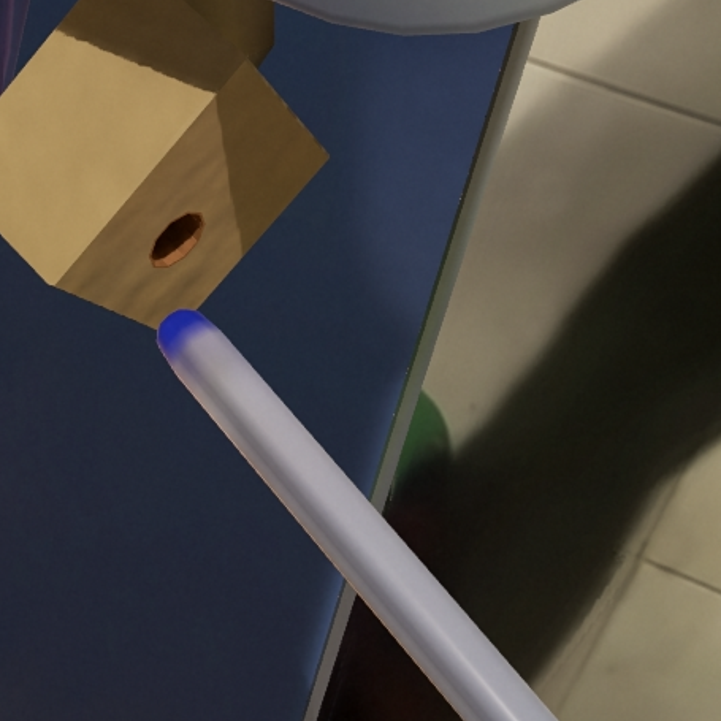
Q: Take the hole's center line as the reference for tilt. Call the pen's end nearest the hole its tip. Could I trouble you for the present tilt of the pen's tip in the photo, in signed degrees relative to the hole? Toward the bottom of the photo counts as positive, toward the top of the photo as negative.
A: -4.0°
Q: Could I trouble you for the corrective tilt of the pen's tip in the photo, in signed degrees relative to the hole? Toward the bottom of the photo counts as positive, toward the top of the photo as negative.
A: +4.0°
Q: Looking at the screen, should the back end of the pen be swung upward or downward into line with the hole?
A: upward
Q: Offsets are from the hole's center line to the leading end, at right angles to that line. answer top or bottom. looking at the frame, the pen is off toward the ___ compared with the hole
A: bottom
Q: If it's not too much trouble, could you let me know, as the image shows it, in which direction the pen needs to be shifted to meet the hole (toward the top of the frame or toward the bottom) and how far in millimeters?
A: Toward the top of the frame, 8.9 mm
